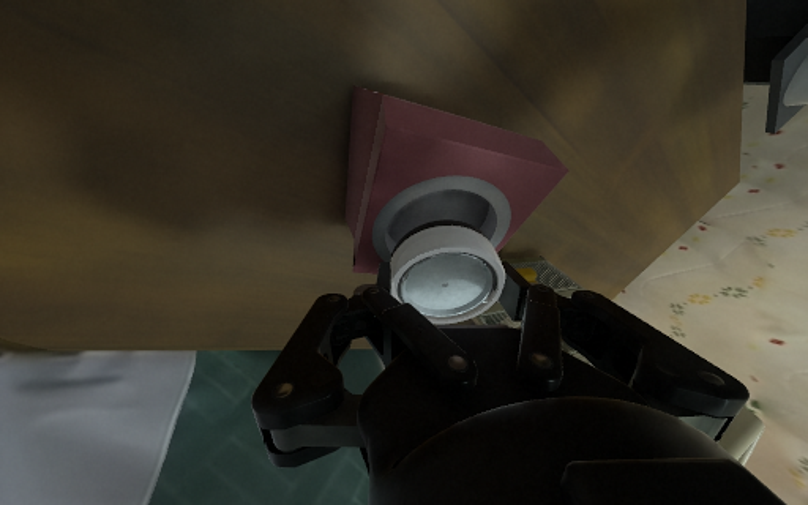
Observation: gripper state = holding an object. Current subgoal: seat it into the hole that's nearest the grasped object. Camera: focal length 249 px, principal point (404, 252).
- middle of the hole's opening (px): (440, 235)
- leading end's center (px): (440, 261)
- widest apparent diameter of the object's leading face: 103 px
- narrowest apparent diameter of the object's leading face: 75 px
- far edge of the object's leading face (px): (448, 293)
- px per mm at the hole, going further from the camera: 1.0
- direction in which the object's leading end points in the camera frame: [-0.03, -0.64, 0.77]
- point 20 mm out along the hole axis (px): (447, 259)
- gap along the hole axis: 7 mm
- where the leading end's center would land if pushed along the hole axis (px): (438, 254)
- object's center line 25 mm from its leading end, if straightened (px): (448, 293)

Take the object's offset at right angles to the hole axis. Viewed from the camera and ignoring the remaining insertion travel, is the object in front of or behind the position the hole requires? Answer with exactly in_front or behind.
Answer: behind

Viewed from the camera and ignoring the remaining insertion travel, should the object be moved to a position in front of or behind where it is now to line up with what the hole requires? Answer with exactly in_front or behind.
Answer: in_front

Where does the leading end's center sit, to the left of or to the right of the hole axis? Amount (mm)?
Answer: left, 4 mm

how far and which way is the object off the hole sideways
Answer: 4 mm left

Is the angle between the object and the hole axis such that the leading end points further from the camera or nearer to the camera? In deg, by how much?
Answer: further, 11.3°

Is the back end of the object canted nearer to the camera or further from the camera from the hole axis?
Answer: nearer
